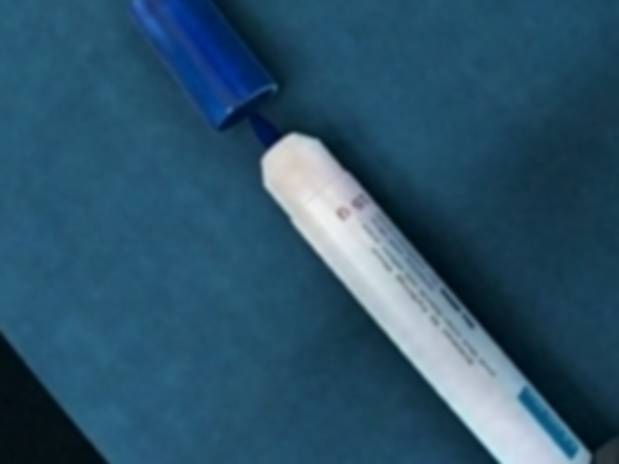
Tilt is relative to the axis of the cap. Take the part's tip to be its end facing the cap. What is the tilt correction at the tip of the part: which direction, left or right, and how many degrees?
Right, 2.9°
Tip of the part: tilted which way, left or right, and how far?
2.9° to the left
